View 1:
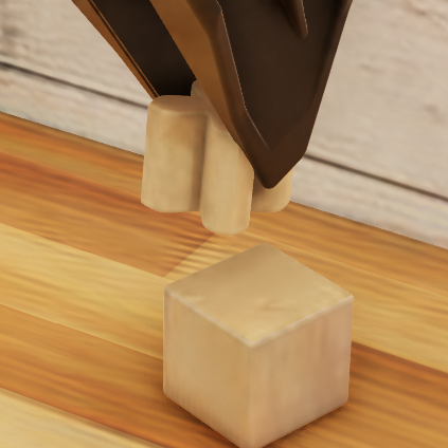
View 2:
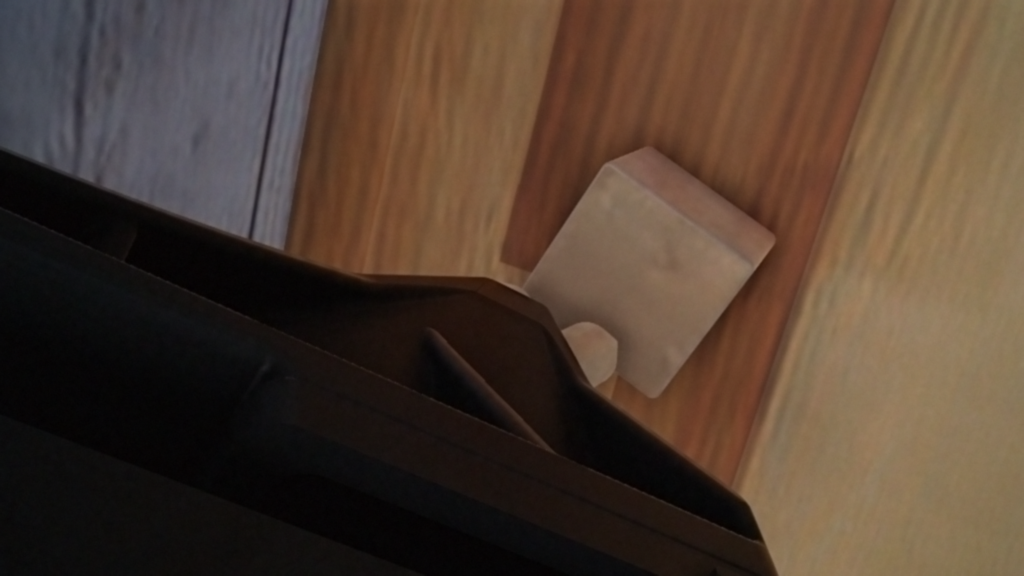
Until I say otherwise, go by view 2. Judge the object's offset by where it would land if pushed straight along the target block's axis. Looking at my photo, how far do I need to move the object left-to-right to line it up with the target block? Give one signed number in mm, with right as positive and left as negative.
+12.5 mm
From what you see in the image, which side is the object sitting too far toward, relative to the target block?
The left
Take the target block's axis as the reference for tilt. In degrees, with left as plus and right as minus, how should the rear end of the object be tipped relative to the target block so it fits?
-6°
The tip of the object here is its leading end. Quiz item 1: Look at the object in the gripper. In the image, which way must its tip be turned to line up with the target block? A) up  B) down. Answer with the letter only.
A
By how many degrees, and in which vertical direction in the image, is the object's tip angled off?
2° down
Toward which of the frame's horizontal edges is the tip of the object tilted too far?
Toward the bottom edge
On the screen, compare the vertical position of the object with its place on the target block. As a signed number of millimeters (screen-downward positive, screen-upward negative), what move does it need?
-13.8 mm
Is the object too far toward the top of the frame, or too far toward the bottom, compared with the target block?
Too far toward the bottom
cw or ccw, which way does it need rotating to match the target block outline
cw
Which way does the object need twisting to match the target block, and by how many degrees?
Clockwise, 16°
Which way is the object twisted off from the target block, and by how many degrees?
Counterclockwise, 16°
